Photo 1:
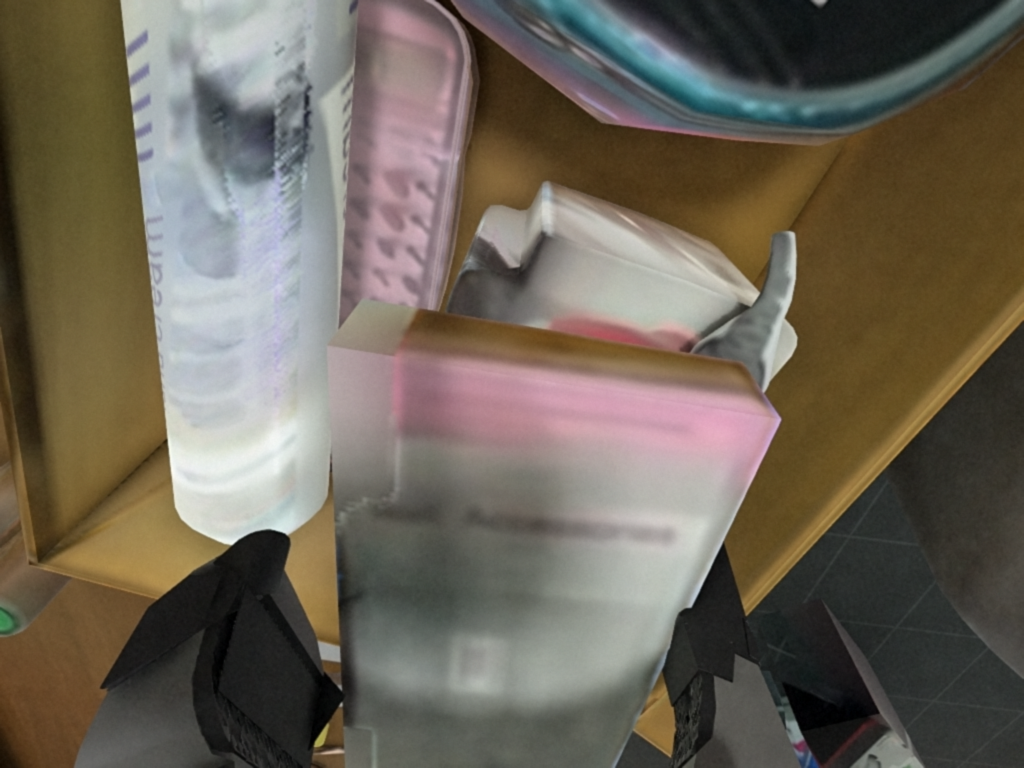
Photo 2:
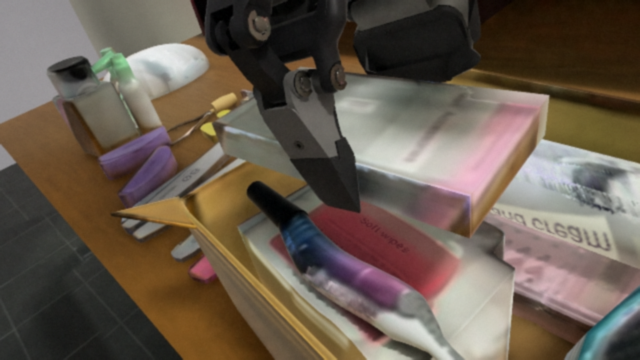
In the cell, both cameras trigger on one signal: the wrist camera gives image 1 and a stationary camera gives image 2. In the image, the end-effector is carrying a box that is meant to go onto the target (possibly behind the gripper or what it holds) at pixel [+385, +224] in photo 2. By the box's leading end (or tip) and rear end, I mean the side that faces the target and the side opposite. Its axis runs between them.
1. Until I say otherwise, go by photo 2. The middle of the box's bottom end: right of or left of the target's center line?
left

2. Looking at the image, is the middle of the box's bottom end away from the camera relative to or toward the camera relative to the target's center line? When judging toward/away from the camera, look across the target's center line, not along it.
away

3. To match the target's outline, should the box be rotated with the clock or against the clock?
with

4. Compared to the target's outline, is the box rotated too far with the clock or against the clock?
against

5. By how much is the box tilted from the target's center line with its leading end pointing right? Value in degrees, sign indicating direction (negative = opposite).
0

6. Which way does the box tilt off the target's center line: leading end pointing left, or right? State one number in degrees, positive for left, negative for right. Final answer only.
0
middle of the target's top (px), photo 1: (513, 444)
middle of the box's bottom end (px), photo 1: (504, 583)
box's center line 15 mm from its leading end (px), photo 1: (500, 638)
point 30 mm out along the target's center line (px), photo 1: (508, 509)
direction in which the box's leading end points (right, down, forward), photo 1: [0.04, -0.51, 0.86]
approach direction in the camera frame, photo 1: [0.05, -0.50, 0.86]
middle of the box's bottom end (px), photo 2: (365, 145)
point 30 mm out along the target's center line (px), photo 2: (379, 181)
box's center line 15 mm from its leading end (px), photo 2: (361, 118)
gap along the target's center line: 51.9 mm
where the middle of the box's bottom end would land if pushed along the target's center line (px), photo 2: (379, 223)
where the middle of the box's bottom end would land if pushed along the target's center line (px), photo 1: (514, 454)

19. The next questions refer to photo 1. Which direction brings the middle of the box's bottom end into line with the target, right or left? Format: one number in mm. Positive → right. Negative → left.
-0.5
